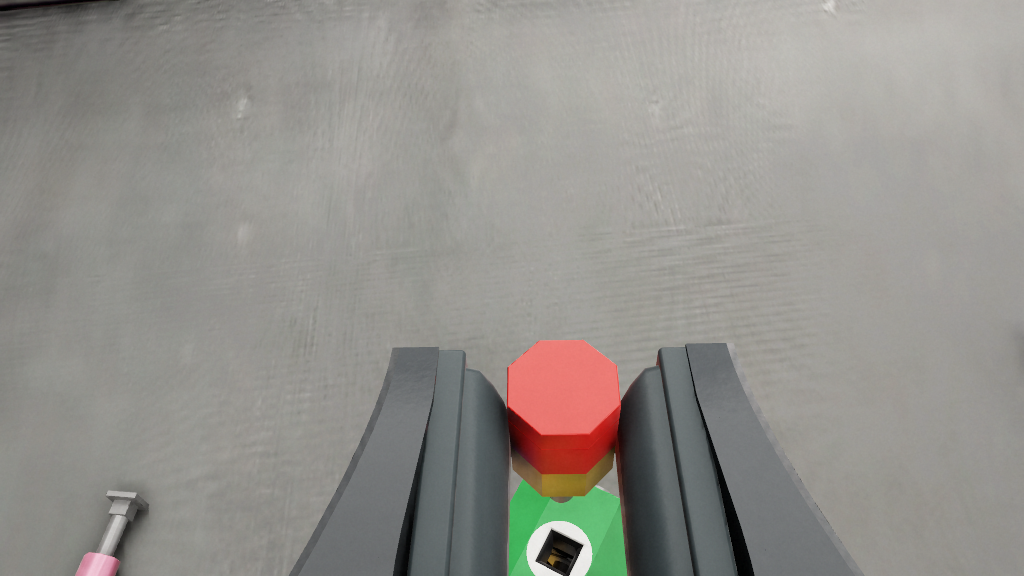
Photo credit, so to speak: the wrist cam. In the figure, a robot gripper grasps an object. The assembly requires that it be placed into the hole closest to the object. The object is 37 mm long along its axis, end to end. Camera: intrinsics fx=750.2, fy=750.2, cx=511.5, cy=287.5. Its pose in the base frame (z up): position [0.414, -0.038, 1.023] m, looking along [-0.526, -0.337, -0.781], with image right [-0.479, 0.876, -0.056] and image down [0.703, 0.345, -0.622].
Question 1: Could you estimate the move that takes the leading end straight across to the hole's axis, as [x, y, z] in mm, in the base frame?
[3.3, 1.2, 0.0]
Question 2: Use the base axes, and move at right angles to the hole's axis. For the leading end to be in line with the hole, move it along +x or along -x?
+x
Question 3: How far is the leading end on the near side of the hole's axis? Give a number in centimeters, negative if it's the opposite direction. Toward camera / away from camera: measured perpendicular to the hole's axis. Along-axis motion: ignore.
-0.4
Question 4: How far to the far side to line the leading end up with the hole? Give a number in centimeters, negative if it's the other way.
-0.4
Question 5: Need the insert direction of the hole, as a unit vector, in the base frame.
[0.00, 0.00, -1.00]
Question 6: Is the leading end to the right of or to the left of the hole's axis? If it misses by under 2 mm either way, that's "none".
none
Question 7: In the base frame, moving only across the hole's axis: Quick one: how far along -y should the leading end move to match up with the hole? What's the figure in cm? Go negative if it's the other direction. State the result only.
-0.1
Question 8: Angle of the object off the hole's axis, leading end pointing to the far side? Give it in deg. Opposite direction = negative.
-0.9
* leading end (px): [560, 494]
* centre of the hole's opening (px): [559, 552]
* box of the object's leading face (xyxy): [548, 482, 573, 506]
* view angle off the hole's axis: 19.1°
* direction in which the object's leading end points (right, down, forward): [0.04, 0.63, 0.77]
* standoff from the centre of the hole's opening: 2.0 cm
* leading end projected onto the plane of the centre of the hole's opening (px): [561, 535]
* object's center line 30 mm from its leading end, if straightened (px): [560, 412]
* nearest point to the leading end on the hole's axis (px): [558, 513]
